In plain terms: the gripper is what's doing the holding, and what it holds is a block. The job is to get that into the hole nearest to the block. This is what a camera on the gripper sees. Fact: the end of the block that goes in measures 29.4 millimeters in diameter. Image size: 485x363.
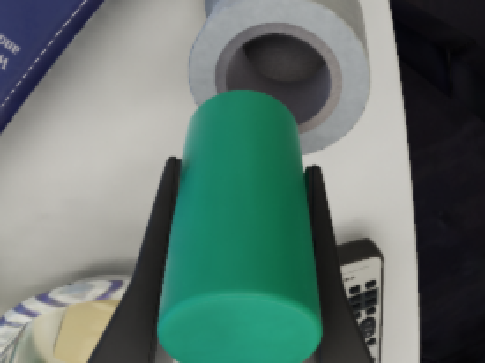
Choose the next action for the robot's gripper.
Tilt the block's back end 9 deg left, pivoting on its leading end. Shift the block 5.7 mm right and 5.7 mm closer to the camera. Then push it straight in.
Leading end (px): (242, 136)
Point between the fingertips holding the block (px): (247, 171)
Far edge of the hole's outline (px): (266, 125)
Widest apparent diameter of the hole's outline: 106 px
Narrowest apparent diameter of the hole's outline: 93 px
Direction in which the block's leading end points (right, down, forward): [0.02, -0.57, 0.82]
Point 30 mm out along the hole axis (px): (264, 141)
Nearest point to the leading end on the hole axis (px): (268, 123)
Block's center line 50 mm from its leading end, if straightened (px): (198, 284)
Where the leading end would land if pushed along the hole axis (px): (254, 94)
